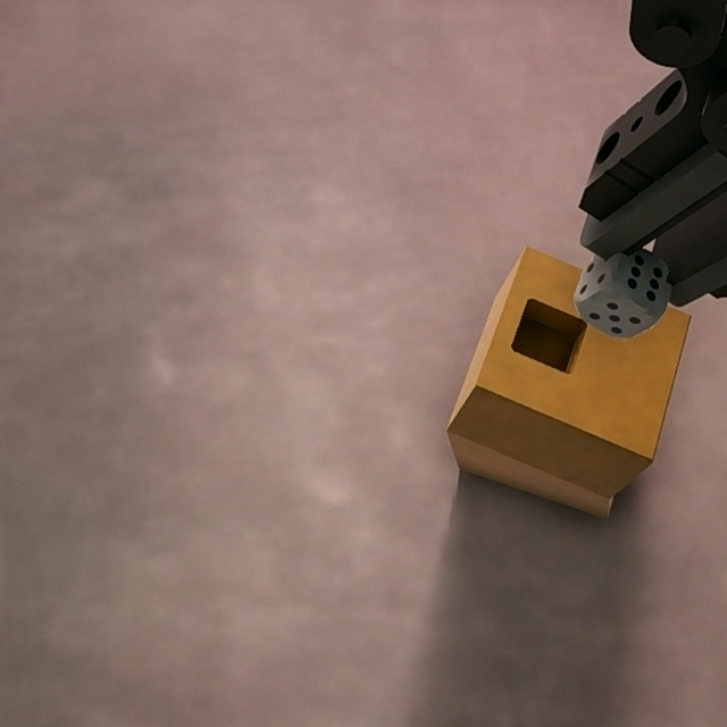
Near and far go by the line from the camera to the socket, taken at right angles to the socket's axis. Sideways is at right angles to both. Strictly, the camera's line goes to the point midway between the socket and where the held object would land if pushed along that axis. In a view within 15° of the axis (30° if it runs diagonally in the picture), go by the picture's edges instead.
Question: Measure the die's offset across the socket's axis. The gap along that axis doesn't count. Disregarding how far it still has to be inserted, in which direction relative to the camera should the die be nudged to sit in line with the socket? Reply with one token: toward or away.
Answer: away
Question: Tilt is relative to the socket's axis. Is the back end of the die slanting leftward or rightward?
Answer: It slants rightward.
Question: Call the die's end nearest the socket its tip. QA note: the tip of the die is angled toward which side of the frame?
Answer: Left
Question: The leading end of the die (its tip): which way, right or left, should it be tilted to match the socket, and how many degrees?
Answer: Right, 15.2°
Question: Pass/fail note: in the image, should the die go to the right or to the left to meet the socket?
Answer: To the left
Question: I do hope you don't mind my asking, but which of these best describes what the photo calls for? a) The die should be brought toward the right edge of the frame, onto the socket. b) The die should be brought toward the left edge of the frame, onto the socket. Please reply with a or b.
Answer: b
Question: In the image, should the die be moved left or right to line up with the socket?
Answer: Left
